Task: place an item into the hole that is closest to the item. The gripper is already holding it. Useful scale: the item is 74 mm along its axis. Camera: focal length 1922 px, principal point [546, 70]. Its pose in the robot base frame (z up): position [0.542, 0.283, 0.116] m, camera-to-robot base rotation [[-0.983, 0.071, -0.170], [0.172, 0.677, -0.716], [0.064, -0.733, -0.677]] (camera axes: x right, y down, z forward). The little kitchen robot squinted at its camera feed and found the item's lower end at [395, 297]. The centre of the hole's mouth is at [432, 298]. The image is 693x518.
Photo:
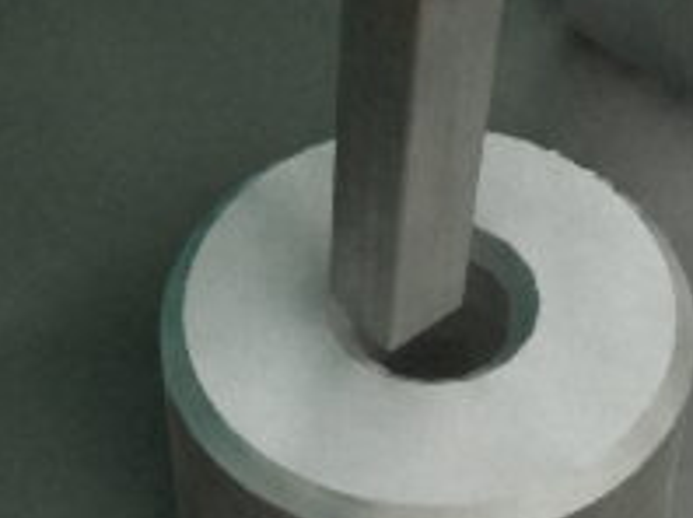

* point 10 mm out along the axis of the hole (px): [435, 214]
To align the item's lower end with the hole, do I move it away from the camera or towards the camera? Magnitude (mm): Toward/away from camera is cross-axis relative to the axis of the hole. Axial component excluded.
3.8 mm away
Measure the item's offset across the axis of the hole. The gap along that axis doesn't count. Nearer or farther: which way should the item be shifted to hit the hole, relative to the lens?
Farther
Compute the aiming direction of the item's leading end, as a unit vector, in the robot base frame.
[0.03, -0.10, -0.99]
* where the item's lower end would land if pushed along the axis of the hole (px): [394, 333]
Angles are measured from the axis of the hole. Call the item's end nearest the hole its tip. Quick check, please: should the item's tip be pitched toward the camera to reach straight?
Yes
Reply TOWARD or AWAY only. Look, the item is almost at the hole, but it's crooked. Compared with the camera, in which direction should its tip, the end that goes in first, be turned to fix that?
TOWARD
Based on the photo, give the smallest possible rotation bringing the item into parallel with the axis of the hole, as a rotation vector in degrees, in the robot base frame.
[6, 2, 0]
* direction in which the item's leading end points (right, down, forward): [-0.11, 0.66, 0.74]
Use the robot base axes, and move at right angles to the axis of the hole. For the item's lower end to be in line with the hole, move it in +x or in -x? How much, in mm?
3.4 mm -x
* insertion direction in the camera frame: [-0.06, 0.73, 0.68]
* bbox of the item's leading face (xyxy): [323, 240, 467, 358]
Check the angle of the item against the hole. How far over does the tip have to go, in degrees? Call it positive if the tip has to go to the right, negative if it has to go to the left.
+2°
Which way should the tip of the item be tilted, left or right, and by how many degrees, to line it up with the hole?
Right, 2 degrees
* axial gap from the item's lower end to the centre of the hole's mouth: 4.4 mm
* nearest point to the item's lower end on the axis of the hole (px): [433, 262]
